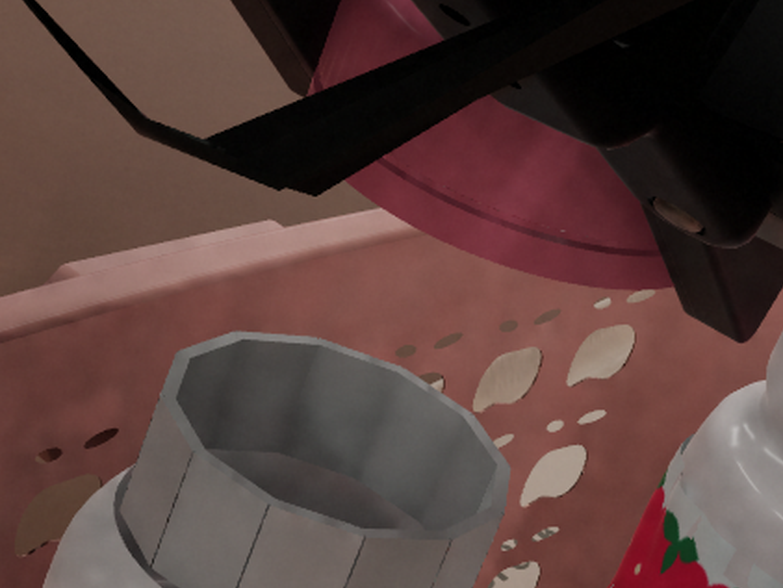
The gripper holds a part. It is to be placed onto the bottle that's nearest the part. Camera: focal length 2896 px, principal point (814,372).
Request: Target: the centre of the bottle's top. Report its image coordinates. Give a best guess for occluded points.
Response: (340,431)

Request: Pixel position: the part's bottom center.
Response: (512,176)

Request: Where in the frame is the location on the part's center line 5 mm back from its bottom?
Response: (530,129)

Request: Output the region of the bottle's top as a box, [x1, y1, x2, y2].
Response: [163, 332, 510, 538]

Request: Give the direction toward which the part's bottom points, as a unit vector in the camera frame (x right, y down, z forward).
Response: [-0.37, 0.84, 0.39]

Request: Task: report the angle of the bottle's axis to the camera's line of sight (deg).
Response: 61°

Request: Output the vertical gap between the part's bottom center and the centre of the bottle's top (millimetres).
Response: 28.3 mm

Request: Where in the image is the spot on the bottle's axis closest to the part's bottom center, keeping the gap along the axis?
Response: (438,173)

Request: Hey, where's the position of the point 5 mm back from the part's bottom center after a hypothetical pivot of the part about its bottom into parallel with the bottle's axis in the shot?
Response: (531,130)

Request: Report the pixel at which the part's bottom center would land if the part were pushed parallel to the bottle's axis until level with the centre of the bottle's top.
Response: (412,428)

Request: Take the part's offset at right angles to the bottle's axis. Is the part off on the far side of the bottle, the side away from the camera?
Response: Yes

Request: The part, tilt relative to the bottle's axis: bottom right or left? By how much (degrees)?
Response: right, 1°

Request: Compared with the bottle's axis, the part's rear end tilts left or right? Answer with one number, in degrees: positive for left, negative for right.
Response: 1

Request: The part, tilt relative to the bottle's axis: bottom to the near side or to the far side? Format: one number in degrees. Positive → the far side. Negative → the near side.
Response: -1
